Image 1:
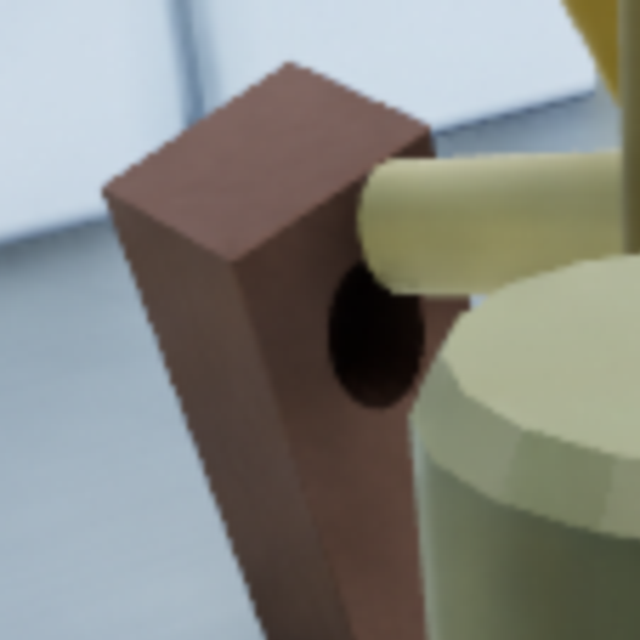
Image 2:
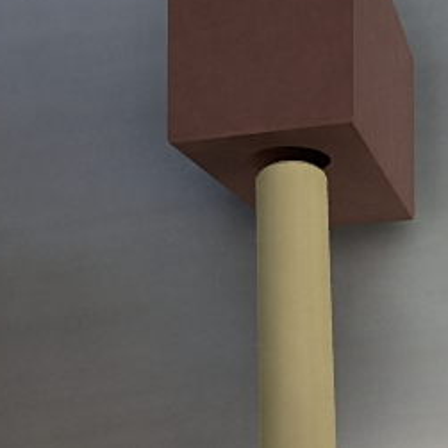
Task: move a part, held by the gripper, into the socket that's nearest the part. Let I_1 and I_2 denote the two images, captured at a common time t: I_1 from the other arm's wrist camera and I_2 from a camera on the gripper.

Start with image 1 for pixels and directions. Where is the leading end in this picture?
(396, 228)
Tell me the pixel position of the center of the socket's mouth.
(376, 335)
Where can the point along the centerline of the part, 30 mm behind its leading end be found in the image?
(560, 227)
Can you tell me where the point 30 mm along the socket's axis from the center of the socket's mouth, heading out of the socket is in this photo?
(530, 422)
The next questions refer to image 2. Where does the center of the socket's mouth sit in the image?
(289, 161)
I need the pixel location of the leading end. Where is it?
(291, 176)
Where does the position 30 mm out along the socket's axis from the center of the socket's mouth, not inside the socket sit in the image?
(289, 375)
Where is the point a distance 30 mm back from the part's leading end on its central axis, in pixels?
(296, 403)
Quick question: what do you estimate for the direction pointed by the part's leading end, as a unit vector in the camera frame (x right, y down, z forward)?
[-0.02, -0.97, 0.23]
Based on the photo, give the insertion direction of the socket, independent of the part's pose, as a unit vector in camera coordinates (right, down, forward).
[0.00, -1.00, 0.05]
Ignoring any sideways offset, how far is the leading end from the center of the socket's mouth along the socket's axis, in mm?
5.1 mm
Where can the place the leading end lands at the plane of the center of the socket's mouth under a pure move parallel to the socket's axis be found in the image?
(291, 138)
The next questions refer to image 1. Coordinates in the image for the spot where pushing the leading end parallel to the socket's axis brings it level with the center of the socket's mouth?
(370, 215)
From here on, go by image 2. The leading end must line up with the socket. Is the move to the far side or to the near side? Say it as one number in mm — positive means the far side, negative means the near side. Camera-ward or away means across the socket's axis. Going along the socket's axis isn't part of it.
8.8
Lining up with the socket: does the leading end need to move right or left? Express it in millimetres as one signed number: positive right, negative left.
-0.3
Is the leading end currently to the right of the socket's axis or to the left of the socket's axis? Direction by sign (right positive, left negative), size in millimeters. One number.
0.3
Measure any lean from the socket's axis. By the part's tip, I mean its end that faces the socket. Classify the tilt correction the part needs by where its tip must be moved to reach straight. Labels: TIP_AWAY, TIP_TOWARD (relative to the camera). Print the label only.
TIP_TOWARD
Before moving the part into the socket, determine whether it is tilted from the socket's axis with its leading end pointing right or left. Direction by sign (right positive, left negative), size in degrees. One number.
-1
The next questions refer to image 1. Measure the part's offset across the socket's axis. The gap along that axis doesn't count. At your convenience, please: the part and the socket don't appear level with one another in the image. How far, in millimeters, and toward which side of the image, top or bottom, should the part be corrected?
Toward the bottom, 8.1 mm
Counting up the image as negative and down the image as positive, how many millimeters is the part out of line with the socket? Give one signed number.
-8.1 mm
